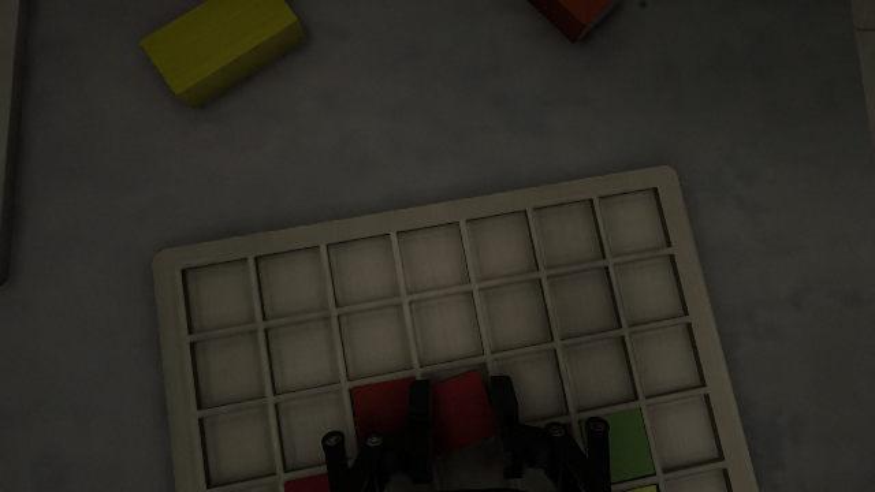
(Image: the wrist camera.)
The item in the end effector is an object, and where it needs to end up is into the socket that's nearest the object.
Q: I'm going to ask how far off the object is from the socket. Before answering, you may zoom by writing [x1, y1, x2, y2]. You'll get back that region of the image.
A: [380, 302, 570, 492]
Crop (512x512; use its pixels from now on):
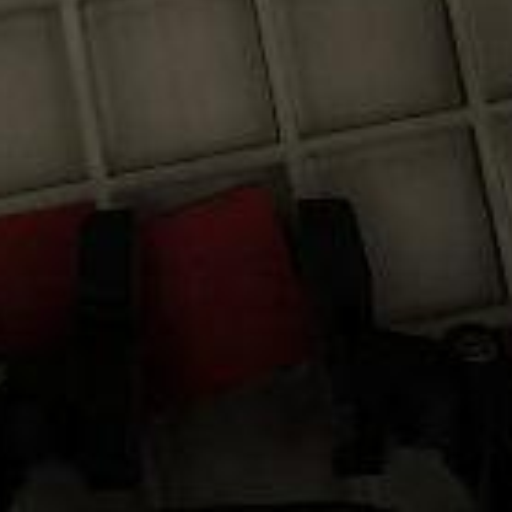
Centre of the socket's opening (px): x=215, y=269
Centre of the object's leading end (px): x=208, y=291
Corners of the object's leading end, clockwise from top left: x=95, y=236, x=261, y=176, x=322, y=346, x=154, y=406
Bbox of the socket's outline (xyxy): [110, 161, 321, 381]
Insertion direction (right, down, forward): [-0.05, 0.12, 0.99]
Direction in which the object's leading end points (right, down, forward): [0.00, 0.04, 1.00]
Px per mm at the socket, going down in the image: 7.0
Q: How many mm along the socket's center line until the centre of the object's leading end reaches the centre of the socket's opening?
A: Can't tell exactly from nearly end-on: probably 0 to 15 mm. A look from the side would settle it.
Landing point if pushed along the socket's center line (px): x=206, y=285
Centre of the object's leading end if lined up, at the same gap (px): x=218, y=274
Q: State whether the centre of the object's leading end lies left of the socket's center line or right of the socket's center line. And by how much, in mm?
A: 1.4 mm left
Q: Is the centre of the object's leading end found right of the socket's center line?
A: No
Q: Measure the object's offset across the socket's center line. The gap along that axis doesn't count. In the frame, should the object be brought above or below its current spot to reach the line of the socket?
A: Above
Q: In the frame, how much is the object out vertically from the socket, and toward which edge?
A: 2.3 mm, toward the bottom edge
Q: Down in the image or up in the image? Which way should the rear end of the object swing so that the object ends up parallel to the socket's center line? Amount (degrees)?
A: 5° up
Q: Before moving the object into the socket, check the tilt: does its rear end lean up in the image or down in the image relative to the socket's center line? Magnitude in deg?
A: 5° down
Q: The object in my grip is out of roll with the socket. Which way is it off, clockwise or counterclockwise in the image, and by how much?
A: Counterclockwise, by 9°.
